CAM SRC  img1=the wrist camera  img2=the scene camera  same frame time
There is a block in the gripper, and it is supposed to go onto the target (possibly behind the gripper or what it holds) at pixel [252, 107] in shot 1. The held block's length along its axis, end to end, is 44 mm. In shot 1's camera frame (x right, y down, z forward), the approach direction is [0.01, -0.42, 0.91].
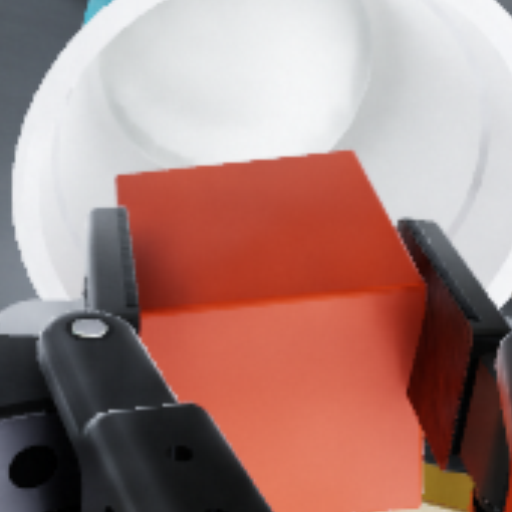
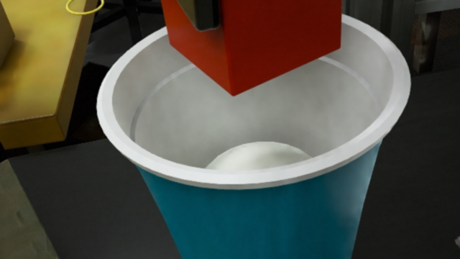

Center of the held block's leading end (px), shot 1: (240, 260)
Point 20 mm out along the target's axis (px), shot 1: (268, 147)
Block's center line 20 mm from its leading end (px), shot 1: (256, 324)
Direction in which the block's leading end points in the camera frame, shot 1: [0.02, -0.43, 0.90]
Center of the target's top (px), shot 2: (258, 163)
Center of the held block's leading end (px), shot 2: (252, 47)
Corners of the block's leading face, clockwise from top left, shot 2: (169, 45), (266, 7), (341, 49), (233, 98)
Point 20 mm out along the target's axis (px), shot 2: (254, 122)
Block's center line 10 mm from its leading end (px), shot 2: (249, 21)
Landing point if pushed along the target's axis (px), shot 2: (260, 136)
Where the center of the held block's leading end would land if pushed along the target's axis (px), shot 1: (213, 161)

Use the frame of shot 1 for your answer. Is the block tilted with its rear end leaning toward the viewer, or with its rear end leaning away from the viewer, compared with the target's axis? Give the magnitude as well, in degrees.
0°

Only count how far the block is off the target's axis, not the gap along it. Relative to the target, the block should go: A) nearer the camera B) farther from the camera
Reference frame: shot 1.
A

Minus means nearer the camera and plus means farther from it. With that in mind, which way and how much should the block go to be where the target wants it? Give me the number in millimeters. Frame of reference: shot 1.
-10 mm

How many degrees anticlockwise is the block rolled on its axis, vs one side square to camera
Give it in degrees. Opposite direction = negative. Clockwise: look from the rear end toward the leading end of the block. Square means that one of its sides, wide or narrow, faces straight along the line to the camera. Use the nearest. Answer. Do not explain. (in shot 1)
-9

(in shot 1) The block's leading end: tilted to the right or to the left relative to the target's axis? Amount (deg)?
1° right

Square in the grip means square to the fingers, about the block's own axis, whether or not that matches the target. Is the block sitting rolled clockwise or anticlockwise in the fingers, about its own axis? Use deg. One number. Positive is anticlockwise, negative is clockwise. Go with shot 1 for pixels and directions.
10

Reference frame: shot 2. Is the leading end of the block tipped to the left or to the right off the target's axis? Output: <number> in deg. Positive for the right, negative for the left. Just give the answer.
0
